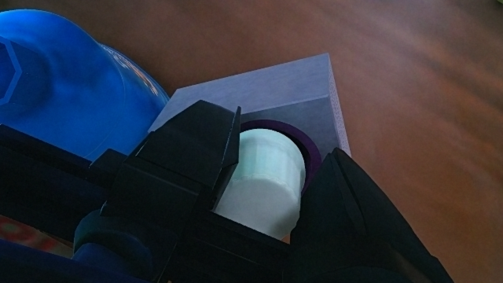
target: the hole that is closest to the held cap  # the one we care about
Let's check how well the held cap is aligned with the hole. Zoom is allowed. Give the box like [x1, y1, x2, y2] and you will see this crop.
[170, 70, 370, 270]
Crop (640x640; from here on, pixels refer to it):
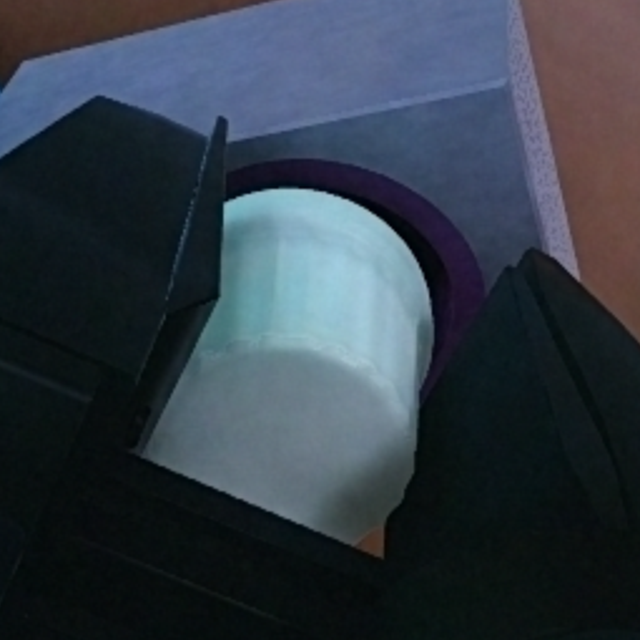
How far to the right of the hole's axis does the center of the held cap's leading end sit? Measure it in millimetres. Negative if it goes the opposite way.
-2.0
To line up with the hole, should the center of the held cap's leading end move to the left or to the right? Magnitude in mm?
2.0 mm right
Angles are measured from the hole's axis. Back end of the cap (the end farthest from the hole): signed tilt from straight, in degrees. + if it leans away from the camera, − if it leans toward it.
-13.6°
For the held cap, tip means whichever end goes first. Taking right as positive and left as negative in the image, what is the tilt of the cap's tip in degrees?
-4.0°
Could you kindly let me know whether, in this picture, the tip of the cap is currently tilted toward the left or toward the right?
The tip is tilted toward the left.
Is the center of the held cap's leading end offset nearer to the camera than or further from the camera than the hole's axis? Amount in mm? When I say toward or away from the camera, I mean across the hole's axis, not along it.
2.6 mm nearer
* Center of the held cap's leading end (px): (292, 312)
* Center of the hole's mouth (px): (315, 301)
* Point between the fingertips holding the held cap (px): (317, 310)
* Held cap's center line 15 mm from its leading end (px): (285, 396)
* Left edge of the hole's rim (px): (181, 272)
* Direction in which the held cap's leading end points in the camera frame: [0.06, -0.40, 0.92]
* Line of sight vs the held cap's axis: 27.5°
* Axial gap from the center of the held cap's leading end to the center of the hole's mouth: 5.2 mm
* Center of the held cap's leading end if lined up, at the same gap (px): (308, 336)
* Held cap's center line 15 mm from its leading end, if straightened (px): (266, 426)
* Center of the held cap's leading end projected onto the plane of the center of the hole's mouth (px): (300, 277)
